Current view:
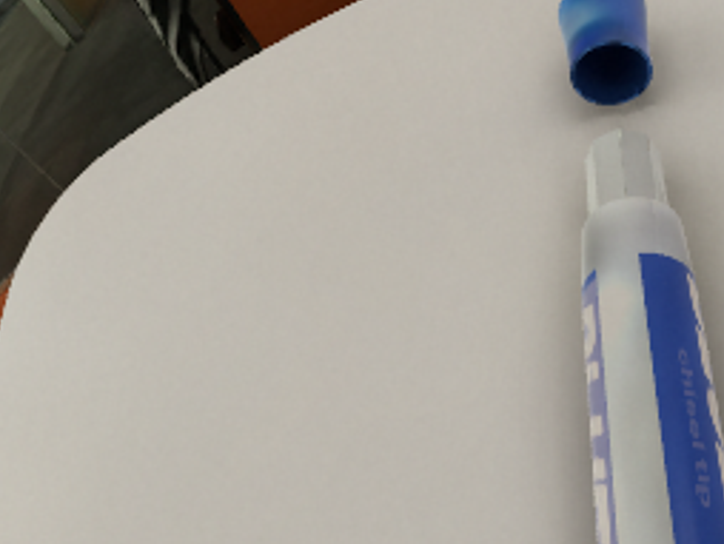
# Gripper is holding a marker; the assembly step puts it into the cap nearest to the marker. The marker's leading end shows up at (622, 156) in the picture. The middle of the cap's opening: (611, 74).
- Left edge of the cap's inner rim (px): (574, 79)
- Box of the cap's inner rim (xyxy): [573, 43, 648, 102]
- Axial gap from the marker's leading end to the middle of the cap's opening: 0.0198 m
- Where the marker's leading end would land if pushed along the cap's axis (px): (612, 90)
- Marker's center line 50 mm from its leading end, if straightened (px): (658, 409)

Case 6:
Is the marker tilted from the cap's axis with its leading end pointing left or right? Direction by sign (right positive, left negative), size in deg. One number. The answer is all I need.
1

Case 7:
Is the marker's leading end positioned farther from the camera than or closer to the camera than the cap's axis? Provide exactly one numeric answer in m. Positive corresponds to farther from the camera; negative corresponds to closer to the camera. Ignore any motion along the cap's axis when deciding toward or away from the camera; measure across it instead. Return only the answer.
0.0040

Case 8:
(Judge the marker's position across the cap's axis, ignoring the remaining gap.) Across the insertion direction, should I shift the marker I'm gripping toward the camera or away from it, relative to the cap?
I should shift it toward the camera.

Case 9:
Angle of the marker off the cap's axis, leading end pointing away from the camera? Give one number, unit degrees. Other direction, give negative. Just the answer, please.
2

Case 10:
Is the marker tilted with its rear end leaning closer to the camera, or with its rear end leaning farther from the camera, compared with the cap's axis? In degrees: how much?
Closer, 2°
